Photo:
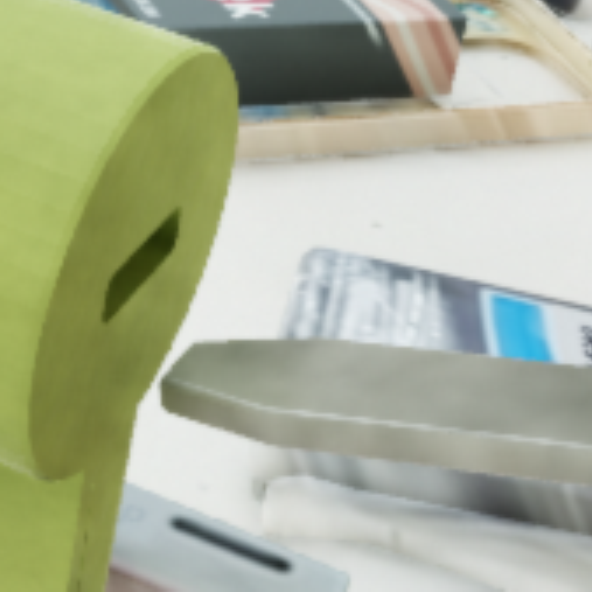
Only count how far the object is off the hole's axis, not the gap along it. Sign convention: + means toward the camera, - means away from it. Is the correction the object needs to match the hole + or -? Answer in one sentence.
The correction is +.

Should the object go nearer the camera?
Yes

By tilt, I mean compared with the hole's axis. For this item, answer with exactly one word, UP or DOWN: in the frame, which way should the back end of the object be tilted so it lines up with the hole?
DOWN

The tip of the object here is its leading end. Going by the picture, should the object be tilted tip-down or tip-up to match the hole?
tip-up

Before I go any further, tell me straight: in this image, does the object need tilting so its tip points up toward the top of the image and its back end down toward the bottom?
Yes

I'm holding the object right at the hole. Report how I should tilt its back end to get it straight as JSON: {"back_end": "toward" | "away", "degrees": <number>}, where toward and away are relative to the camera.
{"back_end": "away", "degrees": 13}

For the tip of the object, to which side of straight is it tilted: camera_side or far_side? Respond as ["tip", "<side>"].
["tip", "far_side"]

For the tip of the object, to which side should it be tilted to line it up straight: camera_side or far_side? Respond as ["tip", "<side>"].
["tip", "camera_side"]

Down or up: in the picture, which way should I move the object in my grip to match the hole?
up

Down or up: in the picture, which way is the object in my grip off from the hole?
down

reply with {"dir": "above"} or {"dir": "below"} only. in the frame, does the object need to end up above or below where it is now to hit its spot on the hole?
{"dir": "above"}
